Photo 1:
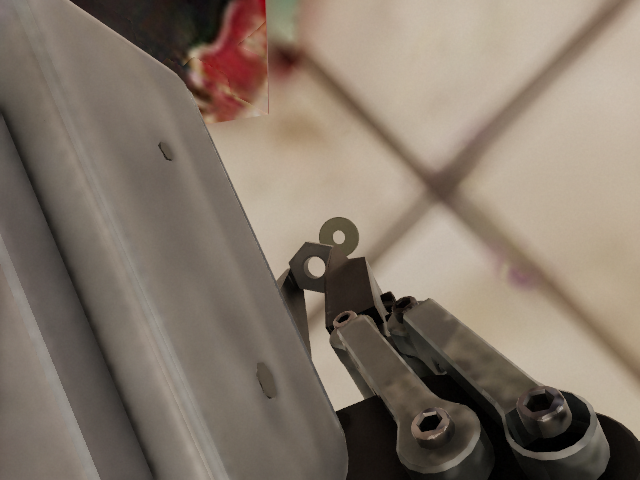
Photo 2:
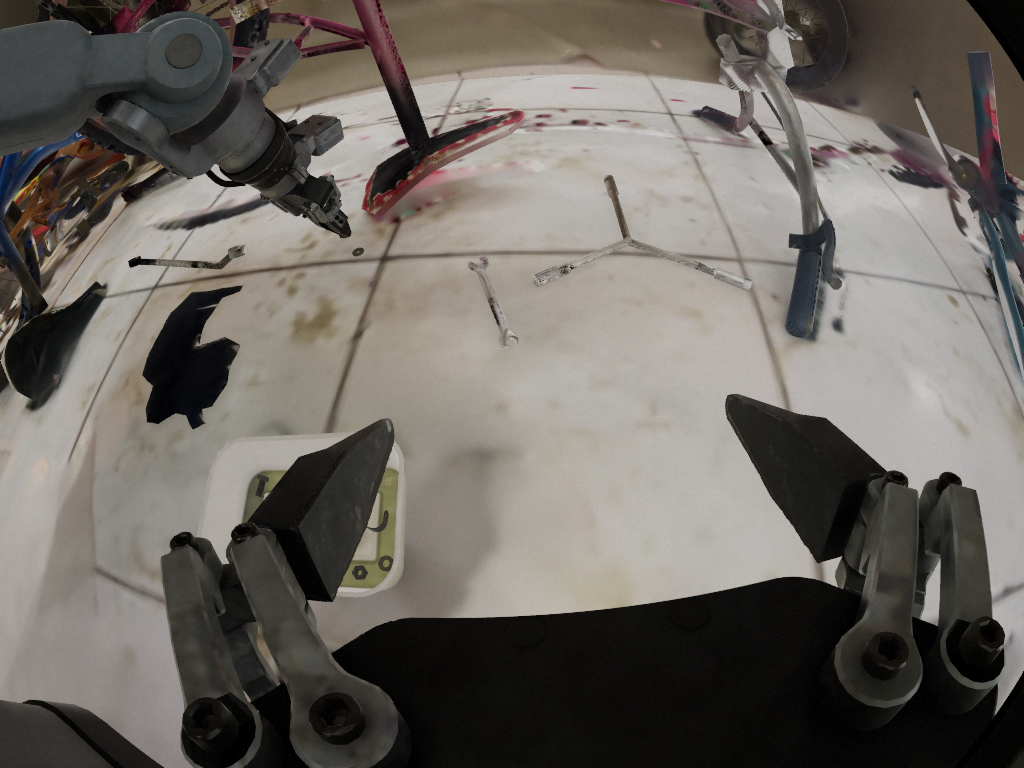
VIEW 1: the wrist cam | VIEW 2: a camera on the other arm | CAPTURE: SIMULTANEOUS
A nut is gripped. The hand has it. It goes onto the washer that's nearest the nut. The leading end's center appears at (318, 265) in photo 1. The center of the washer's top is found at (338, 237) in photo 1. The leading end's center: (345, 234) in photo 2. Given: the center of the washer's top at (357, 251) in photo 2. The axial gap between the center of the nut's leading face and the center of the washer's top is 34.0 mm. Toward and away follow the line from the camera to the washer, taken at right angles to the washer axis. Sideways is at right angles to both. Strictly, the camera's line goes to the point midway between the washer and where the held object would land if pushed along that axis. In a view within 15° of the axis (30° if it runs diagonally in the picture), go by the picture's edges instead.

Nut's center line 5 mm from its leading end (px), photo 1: (315, 267)
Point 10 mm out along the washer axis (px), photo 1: (331, 239)
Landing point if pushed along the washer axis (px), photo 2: (353, 254)
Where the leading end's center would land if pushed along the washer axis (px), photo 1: (343, 256)

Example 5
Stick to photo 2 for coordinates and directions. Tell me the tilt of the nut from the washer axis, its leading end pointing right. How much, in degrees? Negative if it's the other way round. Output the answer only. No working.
-4

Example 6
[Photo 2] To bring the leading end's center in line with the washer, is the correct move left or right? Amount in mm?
6.8 mm right

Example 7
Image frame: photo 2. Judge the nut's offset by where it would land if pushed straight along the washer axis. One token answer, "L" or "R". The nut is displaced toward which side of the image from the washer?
L

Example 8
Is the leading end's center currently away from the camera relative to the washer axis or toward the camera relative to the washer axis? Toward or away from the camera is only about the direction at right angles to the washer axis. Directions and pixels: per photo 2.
Toward
